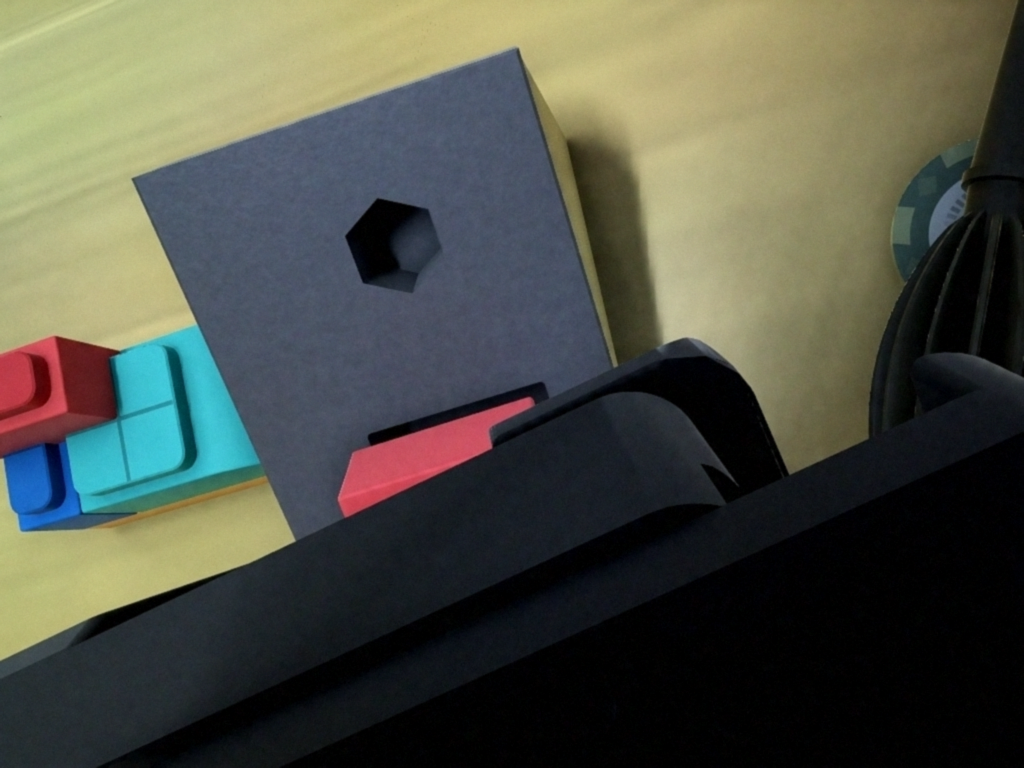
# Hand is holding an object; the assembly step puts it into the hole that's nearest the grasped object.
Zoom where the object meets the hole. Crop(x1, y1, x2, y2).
crop(280, 270, 700, 690)
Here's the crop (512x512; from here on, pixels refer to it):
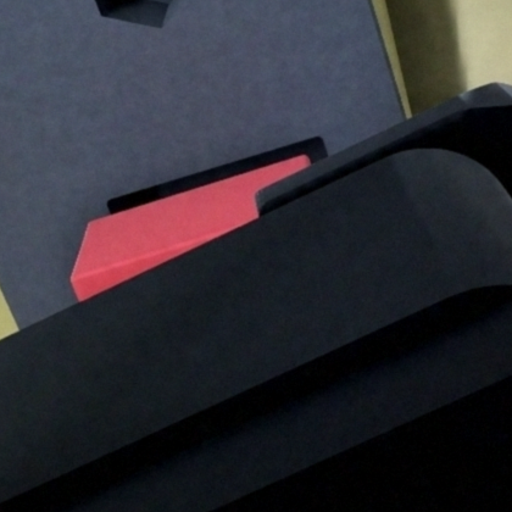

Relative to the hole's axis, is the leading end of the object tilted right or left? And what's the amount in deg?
Left, 1°

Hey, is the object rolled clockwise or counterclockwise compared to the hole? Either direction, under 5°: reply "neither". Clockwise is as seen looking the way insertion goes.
neither

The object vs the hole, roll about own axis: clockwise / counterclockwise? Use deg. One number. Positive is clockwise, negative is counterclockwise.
0

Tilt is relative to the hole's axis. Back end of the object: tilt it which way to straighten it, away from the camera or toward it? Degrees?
Away from the camera, 4°

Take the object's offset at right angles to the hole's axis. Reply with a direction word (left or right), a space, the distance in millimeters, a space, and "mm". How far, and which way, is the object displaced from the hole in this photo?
left 2.1 mm

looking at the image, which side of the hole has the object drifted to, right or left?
left

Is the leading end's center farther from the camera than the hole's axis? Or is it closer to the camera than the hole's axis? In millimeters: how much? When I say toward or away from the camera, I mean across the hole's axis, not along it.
Closer, 0.2 mm
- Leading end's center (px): [214, 238]
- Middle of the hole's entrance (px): [230, 218]
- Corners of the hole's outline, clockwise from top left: [105, 200], [321, 134], [354, 236], [144, 298]
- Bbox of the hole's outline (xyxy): [105, 134, 354, 298]
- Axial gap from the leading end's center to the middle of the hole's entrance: 7.6 mm
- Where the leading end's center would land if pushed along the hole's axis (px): [216, 216]
